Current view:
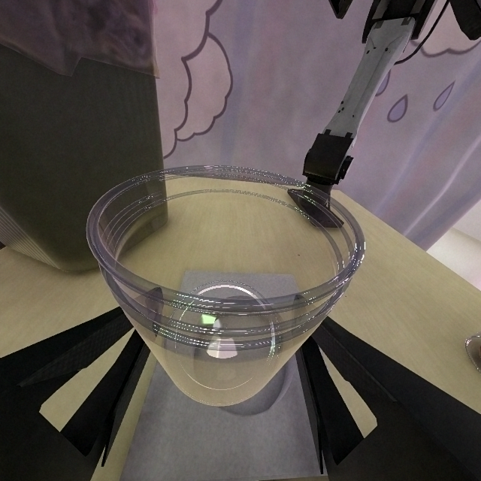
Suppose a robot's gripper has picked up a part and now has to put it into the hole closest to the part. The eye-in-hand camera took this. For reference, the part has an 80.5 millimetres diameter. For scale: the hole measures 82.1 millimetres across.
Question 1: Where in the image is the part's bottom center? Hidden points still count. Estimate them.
[224, 327]

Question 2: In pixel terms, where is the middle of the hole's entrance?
[243, 340]

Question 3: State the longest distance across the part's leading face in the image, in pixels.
118 px

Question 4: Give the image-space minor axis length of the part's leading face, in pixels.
107 px

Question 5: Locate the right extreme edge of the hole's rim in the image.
[295, 352]

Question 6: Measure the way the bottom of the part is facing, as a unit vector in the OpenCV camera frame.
[-0.10, 0.78, 0.62]

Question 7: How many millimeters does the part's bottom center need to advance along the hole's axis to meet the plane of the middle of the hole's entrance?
20.7 mm

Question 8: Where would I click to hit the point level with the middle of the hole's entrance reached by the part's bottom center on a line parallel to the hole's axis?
[223, 339]

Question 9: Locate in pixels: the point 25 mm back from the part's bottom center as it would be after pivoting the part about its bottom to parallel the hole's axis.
[226, 309]

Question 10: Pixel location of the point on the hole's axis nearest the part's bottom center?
[247, 329]
